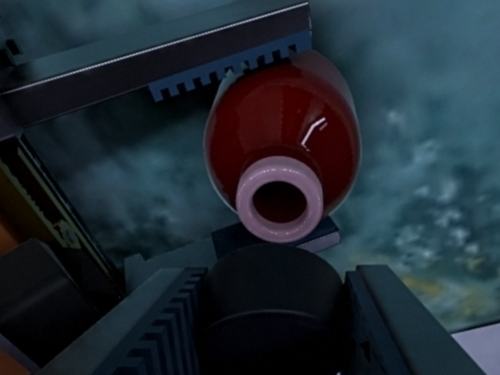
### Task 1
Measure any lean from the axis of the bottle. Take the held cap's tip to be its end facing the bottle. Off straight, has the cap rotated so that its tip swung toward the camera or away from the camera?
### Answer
Toward the camera
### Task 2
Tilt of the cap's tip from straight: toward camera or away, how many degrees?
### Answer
Toward, 2.1°
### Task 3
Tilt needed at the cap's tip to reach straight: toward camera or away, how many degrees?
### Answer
Away, 2.1°
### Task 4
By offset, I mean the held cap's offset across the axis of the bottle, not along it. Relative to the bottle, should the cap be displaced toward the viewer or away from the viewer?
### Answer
Away from the viewer
